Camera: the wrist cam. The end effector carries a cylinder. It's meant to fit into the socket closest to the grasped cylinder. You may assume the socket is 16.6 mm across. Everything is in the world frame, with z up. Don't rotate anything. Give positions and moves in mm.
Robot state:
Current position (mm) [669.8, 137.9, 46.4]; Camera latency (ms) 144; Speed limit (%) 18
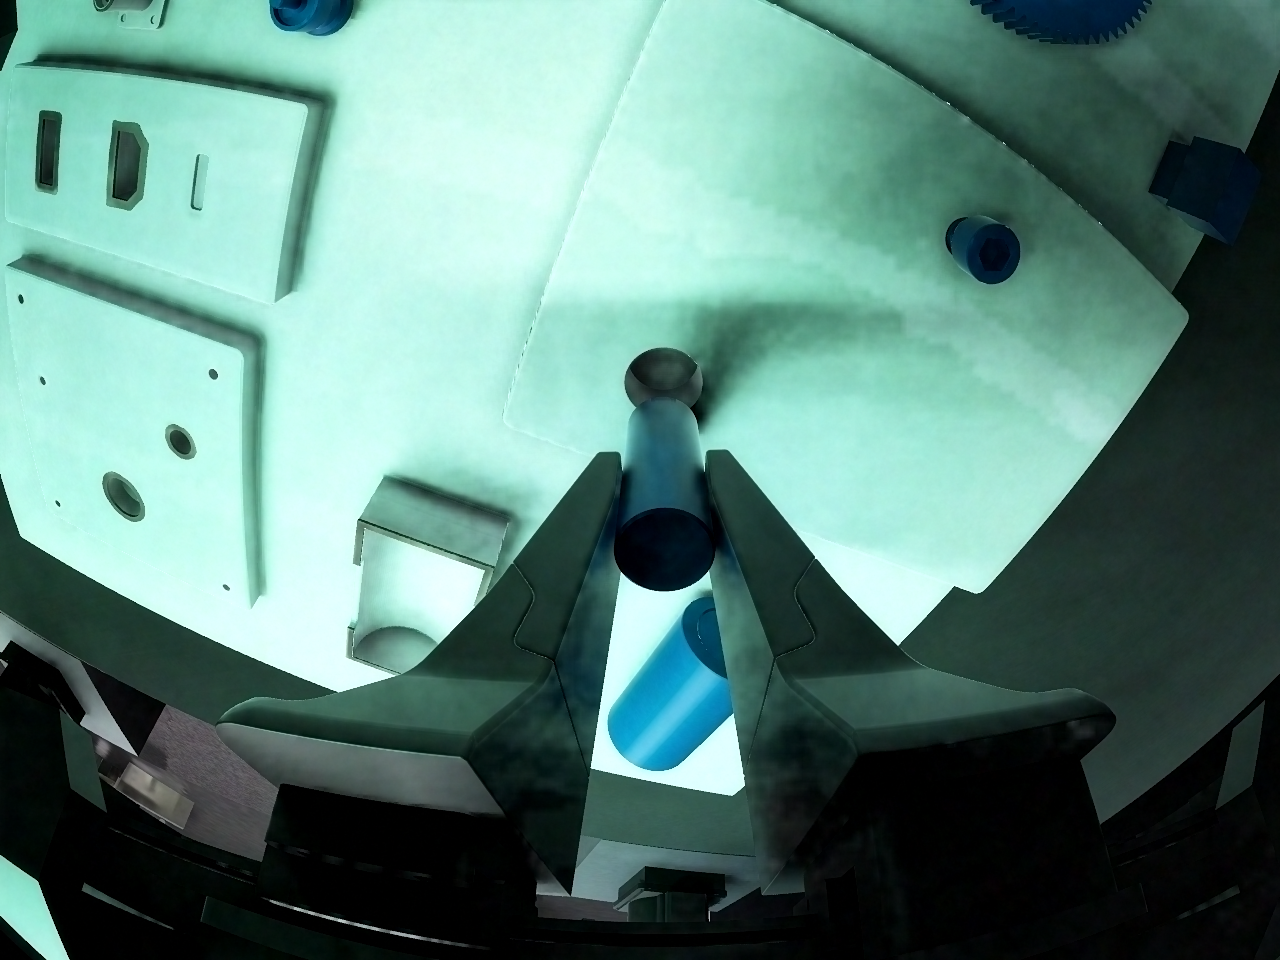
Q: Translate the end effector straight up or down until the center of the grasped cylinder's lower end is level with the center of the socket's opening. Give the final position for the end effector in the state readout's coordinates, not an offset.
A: [669.8, 137.9, 44.8]

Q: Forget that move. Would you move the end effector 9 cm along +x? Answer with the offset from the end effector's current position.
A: [90.0, 0.0, 0.0]
